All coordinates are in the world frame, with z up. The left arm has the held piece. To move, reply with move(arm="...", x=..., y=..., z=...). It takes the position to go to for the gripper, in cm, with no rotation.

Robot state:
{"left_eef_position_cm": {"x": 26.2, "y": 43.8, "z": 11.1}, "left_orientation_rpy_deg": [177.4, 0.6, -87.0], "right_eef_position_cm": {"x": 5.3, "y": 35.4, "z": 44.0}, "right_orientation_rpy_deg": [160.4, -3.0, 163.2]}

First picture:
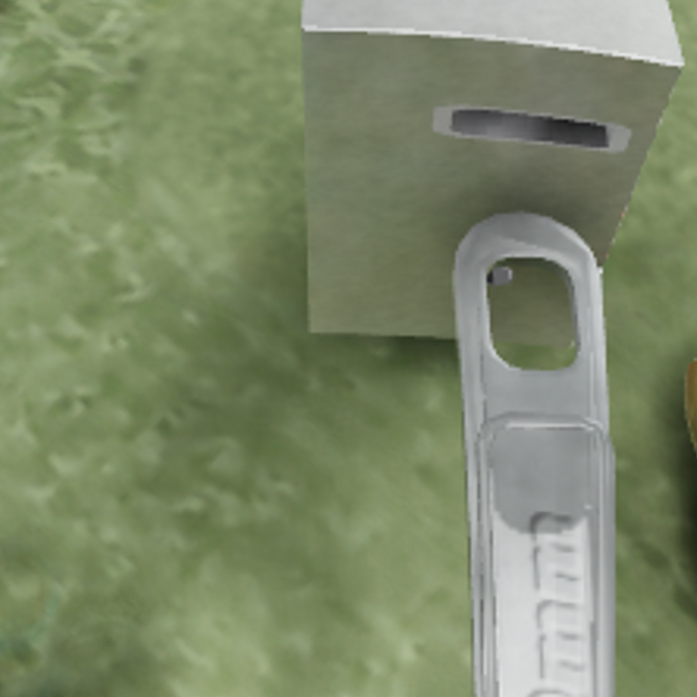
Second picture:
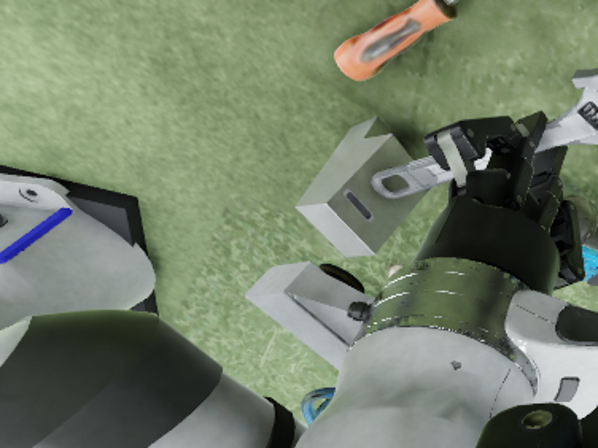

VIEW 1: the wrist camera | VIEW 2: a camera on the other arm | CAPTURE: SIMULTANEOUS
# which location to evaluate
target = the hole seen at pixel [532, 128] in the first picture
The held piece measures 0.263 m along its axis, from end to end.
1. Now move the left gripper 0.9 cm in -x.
move(arm="left", x=25.3, y=43.8, z=11.1)
